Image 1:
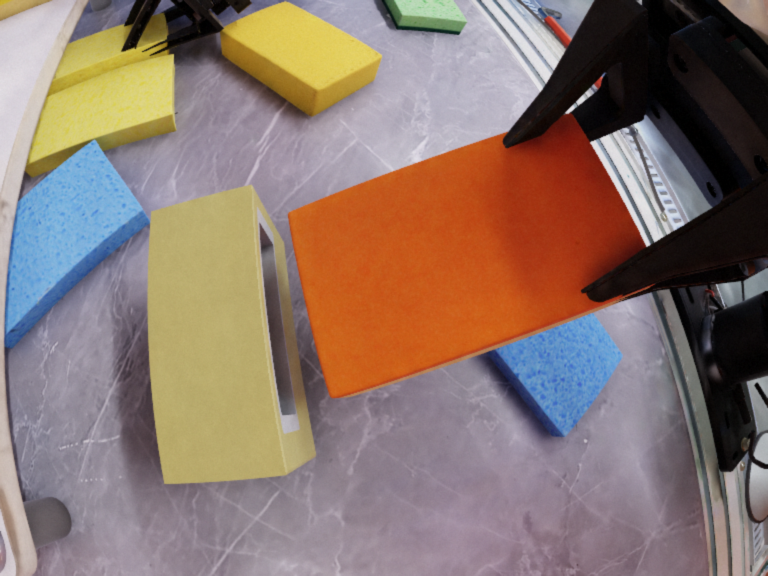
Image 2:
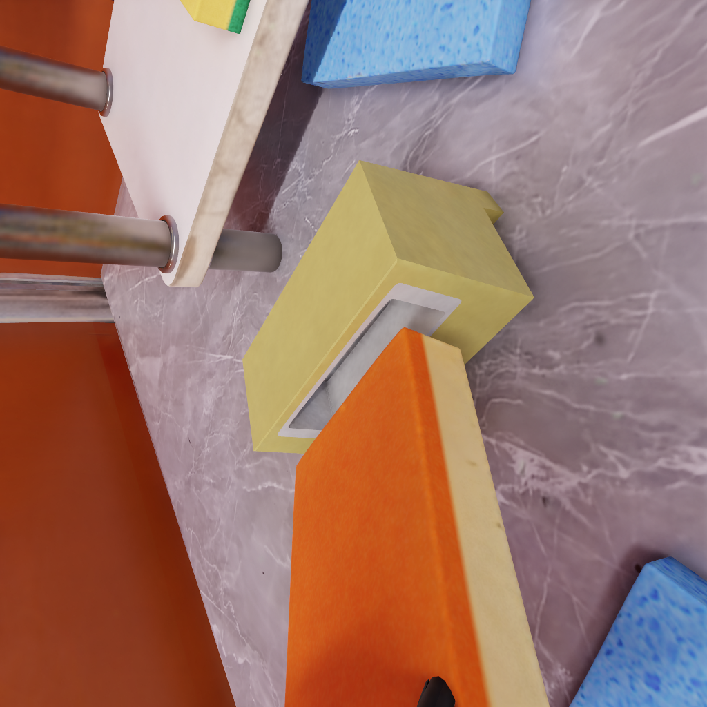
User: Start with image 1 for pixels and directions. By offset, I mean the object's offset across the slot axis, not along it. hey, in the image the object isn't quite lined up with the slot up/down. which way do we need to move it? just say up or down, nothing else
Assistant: down
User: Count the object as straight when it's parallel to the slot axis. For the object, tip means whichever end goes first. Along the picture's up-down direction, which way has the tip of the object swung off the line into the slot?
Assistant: Downward
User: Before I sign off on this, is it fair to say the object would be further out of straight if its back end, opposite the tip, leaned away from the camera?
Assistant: No
